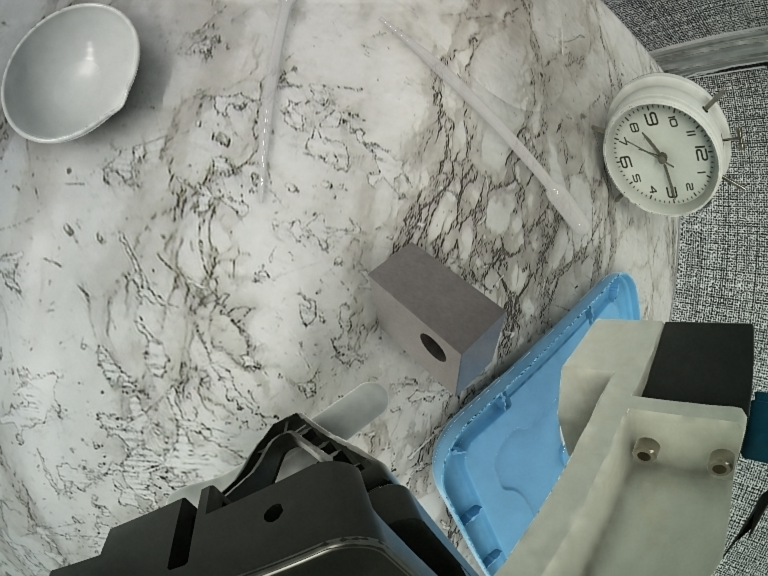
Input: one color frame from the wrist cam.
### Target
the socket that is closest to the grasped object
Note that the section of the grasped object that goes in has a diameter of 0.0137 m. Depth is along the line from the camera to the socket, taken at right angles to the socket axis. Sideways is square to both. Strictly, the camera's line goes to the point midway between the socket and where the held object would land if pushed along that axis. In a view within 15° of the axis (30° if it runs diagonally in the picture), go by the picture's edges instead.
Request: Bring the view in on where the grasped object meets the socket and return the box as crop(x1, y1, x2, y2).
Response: crop(300, 290, 500, 490)
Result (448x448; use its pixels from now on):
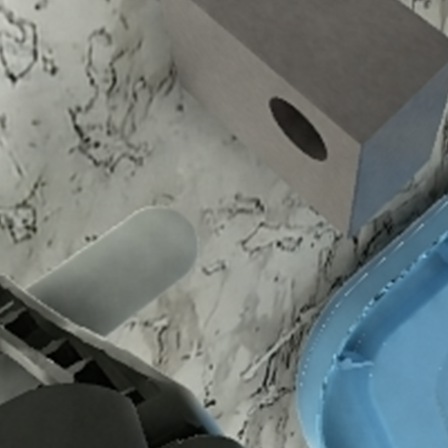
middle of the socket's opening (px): [297, 129]
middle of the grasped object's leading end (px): [190, 222]
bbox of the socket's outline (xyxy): [269, 97, 327, 161]
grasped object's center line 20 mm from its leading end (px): [93, 293]
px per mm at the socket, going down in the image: 5.5
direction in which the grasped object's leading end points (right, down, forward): [0.79, -0.53, 0.31]
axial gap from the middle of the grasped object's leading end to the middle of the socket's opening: 26.7 mm
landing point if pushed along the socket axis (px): [303, 123]
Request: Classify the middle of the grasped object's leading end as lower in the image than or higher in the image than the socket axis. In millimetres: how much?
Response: higher, 0.2 mm
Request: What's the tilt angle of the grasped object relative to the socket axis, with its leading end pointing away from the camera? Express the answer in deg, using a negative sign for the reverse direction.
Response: 0
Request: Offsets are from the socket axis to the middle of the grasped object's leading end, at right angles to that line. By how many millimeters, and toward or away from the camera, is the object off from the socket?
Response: 4.5 mm toward the camera.
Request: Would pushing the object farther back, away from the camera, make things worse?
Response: No
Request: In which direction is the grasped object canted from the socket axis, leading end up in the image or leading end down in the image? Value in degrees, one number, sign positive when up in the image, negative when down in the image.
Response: -4
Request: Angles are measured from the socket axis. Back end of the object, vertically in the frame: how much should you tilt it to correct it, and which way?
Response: 4°, down
